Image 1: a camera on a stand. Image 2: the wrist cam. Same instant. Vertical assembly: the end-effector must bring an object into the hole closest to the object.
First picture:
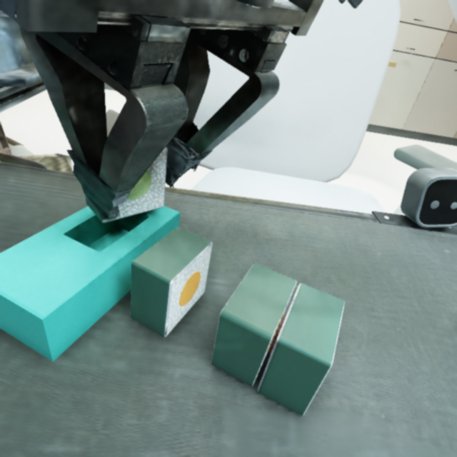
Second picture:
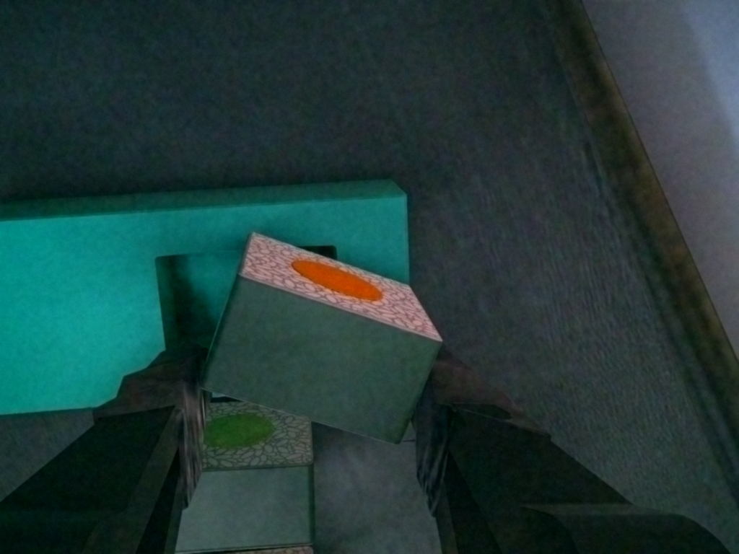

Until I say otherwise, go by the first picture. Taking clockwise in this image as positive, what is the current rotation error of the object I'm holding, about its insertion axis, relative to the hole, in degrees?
+23°
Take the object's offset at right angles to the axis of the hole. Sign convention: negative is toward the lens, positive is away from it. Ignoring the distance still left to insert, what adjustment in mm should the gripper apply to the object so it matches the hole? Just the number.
-10.8
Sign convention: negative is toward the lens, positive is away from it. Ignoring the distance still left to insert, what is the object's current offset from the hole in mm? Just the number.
10.8
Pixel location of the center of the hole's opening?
[109, 225]
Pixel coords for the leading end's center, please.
[126, 206]
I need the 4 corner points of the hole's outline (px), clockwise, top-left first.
[62, 234], [116, 202], [150, 217], [99, 252]
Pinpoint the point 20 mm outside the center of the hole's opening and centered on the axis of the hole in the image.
[107, 192]
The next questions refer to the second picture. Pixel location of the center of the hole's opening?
[250, 302]
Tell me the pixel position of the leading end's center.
[315, 302]
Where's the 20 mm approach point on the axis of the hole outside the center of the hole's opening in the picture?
[245, 330]
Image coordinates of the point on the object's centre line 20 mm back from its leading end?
[319, 332]
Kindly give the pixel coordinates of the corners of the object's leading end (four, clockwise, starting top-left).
[249, 230], [411, 285], [377, 370], [218, 320]
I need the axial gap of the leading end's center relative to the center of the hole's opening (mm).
5.0
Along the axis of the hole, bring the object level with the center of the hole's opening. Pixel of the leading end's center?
[314, 296]
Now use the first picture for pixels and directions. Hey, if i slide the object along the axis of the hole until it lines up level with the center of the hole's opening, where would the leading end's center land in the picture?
[126, 213]
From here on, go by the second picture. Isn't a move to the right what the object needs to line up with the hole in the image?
No
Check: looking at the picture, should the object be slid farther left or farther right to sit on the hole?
Farther left
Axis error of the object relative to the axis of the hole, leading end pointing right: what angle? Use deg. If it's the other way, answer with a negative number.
-1
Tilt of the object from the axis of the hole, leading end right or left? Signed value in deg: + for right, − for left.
-1
